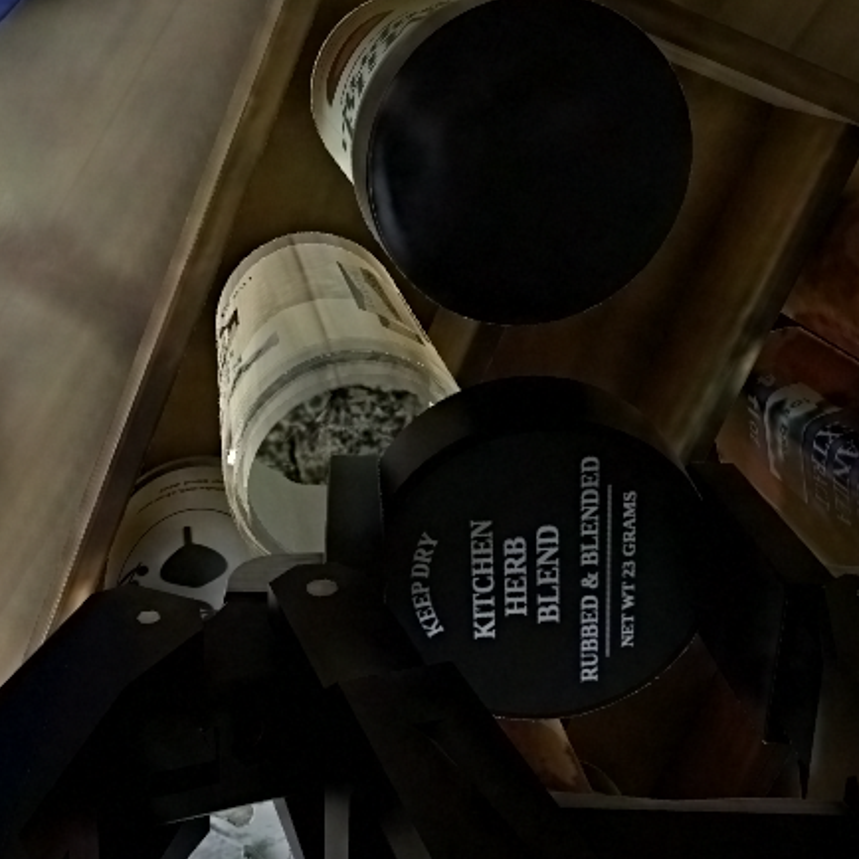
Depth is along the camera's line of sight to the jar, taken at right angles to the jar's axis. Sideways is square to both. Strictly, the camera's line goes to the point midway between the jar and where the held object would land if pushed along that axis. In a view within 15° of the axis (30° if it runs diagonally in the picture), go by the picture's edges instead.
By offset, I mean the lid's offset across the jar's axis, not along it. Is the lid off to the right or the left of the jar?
It's off to the right.
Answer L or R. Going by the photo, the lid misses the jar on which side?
R
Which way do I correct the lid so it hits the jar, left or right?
left
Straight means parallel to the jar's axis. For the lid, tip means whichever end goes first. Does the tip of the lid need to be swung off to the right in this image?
No.
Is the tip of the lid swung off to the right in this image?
Yes.
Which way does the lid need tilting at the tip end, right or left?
Left
